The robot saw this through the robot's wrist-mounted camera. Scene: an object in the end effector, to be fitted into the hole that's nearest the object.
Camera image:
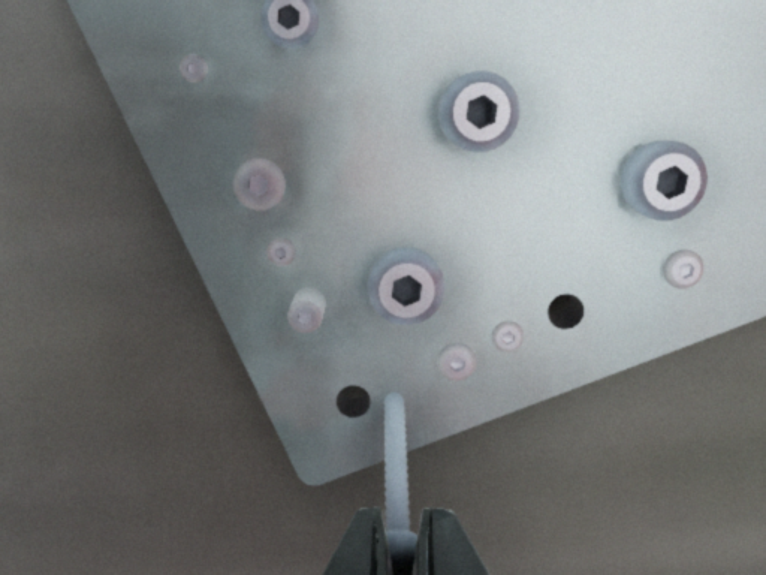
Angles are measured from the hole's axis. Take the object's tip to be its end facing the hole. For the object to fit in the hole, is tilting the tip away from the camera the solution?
Yes
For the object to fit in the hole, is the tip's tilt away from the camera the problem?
No
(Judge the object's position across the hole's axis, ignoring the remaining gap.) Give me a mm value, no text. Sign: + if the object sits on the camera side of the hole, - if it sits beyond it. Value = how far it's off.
0.9
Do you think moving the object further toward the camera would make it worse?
Yes
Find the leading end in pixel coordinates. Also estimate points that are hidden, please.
(394, 399)
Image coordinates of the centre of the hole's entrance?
(353, 401)
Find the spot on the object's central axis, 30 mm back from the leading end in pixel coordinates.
(397, 526)
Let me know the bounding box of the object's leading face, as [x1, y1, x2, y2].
[384, 390, 404, 407]
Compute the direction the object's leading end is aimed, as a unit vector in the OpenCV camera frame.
[0.00, -0.44, 0.90]
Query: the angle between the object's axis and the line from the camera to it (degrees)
35 deg
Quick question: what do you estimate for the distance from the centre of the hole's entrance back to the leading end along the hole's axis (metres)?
0.0012 m
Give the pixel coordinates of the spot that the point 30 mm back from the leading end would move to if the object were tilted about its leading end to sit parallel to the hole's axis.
(400, 482)
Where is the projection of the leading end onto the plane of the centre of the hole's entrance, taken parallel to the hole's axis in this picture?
(393, 396)
